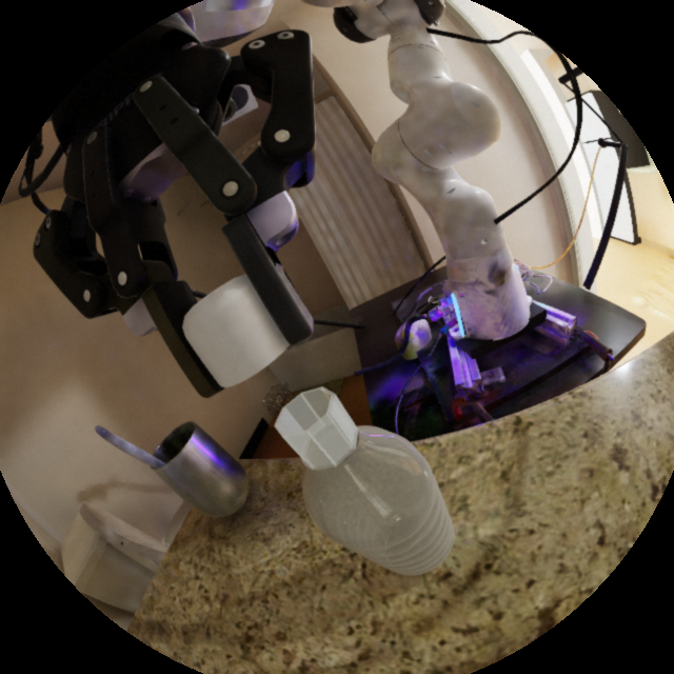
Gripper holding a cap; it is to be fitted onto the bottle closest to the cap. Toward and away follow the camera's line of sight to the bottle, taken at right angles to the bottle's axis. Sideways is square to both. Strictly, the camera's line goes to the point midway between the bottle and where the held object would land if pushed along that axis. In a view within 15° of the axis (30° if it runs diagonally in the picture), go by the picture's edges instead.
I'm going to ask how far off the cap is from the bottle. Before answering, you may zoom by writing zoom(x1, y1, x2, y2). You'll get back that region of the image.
zoom(170, 240, 420, 490)
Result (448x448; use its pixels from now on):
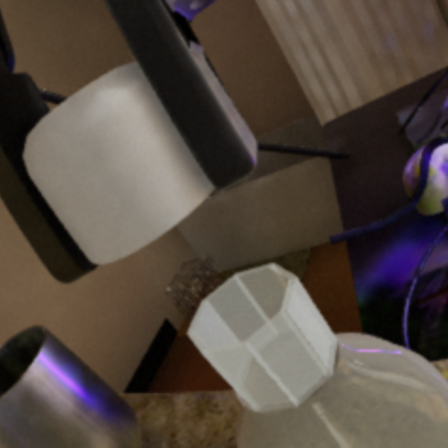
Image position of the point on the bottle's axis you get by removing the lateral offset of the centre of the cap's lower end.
(170, 208)
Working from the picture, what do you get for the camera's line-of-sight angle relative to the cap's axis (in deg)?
76.0 degrees
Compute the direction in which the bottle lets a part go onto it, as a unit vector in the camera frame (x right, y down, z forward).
[0.45, 0.82, 0.35]
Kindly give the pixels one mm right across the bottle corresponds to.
5.4
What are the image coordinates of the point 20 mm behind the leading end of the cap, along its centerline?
(90, 111)
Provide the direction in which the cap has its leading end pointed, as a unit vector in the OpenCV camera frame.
[0.47, 0.81, 0.34]
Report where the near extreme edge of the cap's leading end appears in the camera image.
(168, 231)
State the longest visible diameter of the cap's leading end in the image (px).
166 px
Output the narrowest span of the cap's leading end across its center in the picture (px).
42 px
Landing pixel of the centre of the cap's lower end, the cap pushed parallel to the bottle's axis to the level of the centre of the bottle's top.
(223, 303)
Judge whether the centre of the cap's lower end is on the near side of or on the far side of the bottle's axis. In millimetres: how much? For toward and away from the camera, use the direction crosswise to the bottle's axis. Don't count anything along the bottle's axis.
Far side, 4 mm
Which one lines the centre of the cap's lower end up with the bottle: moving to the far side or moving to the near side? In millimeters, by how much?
Near side, 4 mm
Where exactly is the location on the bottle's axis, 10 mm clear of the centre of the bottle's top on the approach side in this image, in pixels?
(209, 265)
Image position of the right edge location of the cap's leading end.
(223, 162)
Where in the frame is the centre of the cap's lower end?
(155, 210)
